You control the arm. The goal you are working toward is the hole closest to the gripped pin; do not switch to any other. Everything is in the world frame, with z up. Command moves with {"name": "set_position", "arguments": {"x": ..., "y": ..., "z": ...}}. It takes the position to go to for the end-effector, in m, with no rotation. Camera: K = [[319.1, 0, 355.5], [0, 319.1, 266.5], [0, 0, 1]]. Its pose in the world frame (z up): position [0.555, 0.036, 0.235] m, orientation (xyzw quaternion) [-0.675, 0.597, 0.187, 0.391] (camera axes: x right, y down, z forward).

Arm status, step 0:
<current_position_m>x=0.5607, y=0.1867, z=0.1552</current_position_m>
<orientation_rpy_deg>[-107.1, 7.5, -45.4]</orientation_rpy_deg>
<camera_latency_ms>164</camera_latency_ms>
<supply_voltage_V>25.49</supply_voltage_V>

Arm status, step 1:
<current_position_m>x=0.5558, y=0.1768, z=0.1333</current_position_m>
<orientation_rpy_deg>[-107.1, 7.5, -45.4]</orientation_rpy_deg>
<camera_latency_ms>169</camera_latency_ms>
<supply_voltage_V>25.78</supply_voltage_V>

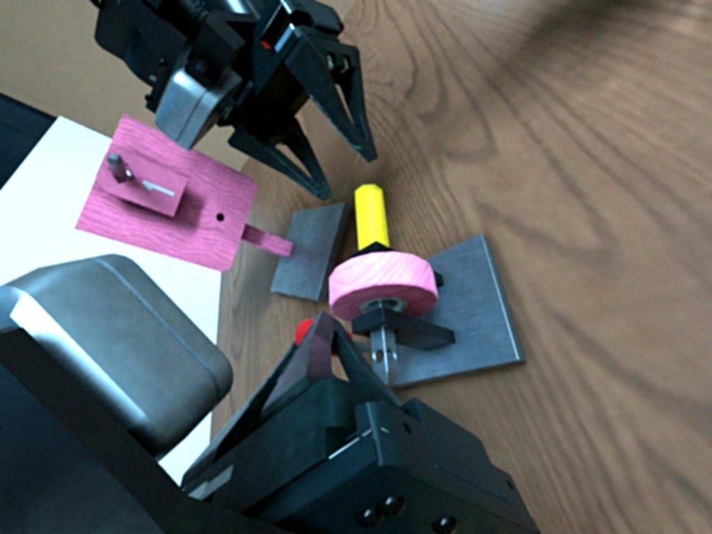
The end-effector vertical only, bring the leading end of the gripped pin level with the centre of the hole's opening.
{"name": "set_position", "arguments": {"x": 0.5558, "y": 0.1768, "z": 0.1310}}
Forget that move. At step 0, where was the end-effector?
x=0.5607, y=0.1867, z=0.1552
